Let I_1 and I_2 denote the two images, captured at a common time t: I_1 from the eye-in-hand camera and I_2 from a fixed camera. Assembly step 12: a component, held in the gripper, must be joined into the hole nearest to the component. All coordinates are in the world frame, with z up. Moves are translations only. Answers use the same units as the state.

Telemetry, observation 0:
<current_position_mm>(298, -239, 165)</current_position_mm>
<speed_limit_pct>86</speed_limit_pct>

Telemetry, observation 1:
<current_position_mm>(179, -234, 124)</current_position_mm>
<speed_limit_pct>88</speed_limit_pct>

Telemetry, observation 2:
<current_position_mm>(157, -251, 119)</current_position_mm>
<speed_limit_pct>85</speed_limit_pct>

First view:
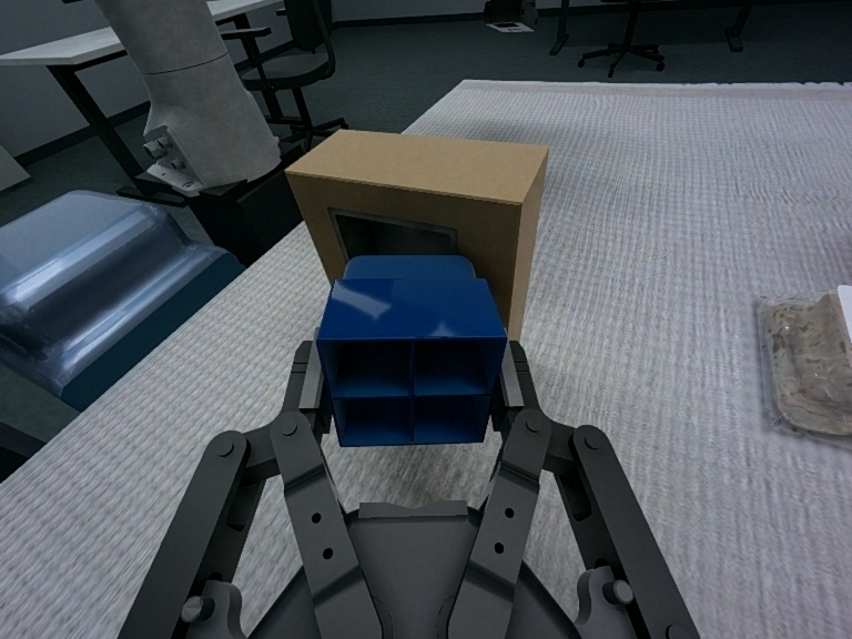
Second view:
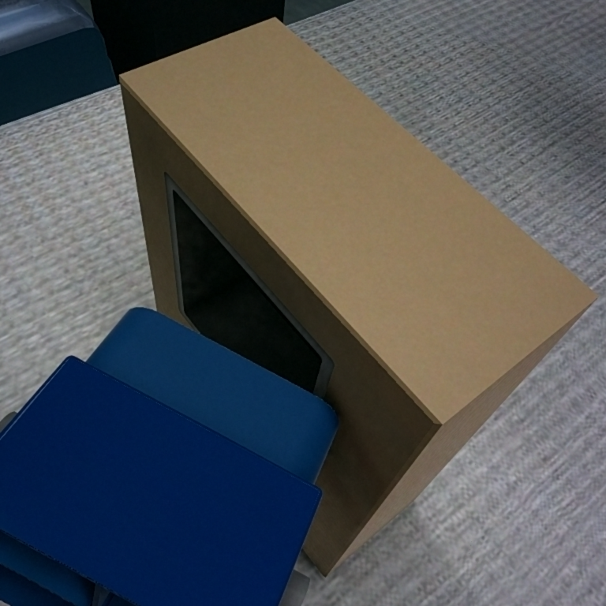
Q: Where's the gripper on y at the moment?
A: -251 mm

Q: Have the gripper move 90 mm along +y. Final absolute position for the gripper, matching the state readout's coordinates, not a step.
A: (157, -161, 119)
